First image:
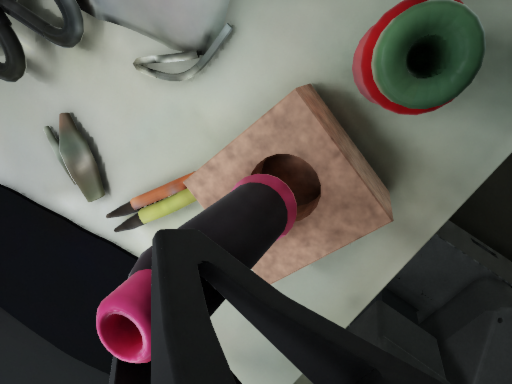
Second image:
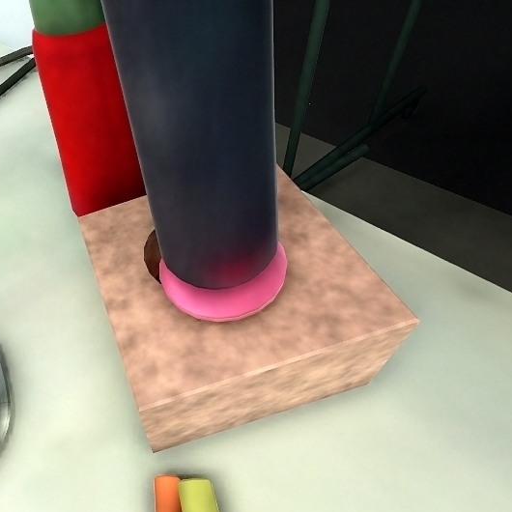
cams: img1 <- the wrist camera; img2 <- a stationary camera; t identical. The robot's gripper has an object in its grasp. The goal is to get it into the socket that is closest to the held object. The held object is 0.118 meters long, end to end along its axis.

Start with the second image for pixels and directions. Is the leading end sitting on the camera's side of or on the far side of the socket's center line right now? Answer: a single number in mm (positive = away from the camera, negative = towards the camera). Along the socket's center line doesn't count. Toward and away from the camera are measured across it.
-13.3
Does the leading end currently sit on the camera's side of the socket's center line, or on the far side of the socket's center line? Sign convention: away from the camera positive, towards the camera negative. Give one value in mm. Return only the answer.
-13.3
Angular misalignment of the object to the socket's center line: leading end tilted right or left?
right
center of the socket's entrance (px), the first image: [283, 189]
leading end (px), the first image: [262, 207]
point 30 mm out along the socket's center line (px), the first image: [268, 210]
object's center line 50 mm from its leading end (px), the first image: [226, 240]
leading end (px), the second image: [220, 271]
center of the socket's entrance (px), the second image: [199, 249]
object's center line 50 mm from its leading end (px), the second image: [206, 134]
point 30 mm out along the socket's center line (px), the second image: [199, 181]
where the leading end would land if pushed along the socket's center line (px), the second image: [220, 278]
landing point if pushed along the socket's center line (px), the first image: [264, 204]
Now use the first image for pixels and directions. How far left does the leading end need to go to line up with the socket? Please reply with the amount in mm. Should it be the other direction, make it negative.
-10.8
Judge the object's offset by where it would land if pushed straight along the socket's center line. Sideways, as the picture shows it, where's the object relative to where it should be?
Too far left
